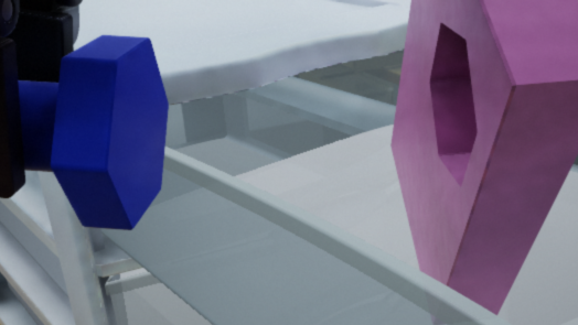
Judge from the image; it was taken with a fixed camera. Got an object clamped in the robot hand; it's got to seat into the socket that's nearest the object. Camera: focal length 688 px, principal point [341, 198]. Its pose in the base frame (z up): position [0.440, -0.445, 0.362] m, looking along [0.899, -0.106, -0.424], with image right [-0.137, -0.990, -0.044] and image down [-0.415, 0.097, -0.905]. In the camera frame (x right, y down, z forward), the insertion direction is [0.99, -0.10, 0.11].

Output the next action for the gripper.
Swing the object's tail end 8° toward the bottom of the picture and 9° toward the viewer, pivoting on its leading end. Shift the object 0.7 mm toward the top of the picture and 24.5 mm away from the viewer. Then slide it straight in.
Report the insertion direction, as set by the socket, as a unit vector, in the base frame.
[0.00, -1.00, 0.00]
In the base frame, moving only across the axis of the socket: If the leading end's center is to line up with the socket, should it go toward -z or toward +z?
-z
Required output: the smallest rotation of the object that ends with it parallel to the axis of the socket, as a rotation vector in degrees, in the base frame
[-5, 0, 11]
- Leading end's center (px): [141, 132]
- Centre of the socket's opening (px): [450, 104]
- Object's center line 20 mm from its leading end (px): [64, 128]
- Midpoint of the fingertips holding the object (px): [5, 160]
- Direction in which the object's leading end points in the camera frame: [1.00, 0.06, -0.02]
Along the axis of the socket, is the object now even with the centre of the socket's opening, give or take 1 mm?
No
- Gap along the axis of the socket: 87.5 mm
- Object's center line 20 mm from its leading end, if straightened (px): [60, 139]
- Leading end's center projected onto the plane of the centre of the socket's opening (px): [476, 104]
